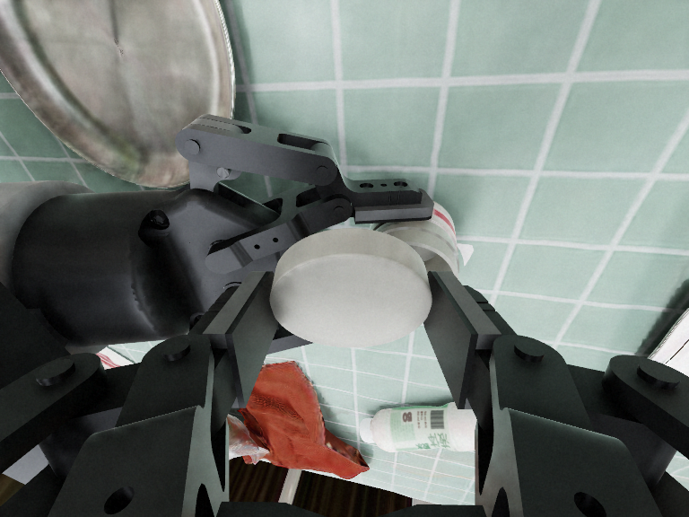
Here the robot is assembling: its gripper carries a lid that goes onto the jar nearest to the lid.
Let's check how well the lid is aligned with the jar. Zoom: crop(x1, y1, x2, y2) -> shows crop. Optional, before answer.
crop(160, 110, 550, 500)
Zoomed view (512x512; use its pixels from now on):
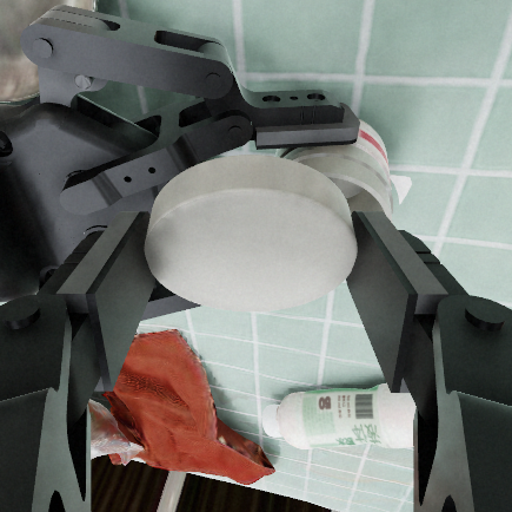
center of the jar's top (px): (324, 226)
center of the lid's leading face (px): (250, 228)
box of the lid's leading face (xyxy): [151, 153, 349, 279]
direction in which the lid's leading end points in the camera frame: [0.01, -0.73, 0.69]
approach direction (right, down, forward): [0.22, -0.59, 0.78]
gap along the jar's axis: 30.5 mm
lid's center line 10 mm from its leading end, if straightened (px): (242, 254)
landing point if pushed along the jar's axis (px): (268, 168)

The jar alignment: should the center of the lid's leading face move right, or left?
right

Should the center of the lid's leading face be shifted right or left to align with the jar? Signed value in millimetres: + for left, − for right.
-22.2

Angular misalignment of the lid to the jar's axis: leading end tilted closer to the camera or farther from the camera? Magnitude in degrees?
9° closer

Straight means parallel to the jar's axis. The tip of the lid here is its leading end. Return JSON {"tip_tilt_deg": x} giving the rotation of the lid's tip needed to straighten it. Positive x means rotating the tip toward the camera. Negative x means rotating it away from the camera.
{"tip_tilt_deg": -9}

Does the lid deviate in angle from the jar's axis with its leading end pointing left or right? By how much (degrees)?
12° left

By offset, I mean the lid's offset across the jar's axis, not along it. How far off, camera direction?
20.6 mm too close to the camera.
